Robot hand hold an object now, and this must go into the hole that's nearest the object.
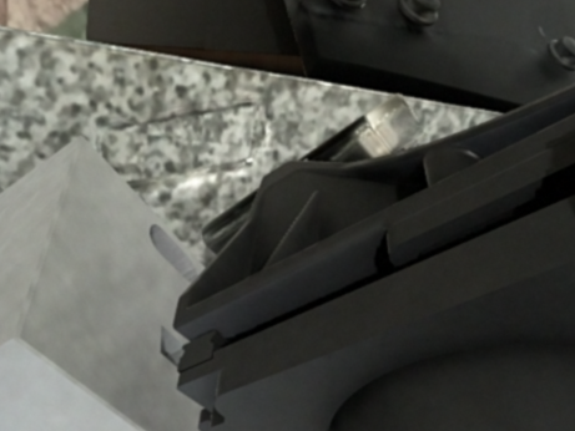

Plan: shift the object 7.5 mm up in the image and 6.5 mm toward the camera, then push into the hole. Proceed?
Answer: Not yet. Tilt the object's rear end 3° down in the image and 6° away from the camera, pivoting on its leading end. Then make that move, and push it straight in.
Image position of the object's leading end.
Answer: (221, 252)
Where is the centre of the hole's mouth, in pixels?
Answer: (175, 255)
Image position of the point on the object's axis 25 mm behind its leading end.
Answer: (277, 215)
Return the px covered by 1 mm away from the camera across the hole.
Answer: 1.0
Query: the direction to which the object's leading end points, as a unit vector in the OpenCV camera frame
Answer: [-0.78, 0.49, 0.38]
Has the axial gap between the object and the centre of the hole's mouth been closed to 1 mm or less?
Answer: no
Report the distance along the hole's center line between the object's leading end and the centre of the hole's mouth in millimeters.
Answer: 13.1 mm
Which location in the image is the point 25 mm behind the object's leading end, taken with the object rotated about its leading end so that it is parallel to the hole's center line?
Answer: (280, 216)
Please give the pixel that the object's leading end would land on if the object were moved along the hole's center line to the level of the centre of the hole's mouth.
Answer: (191, 269)
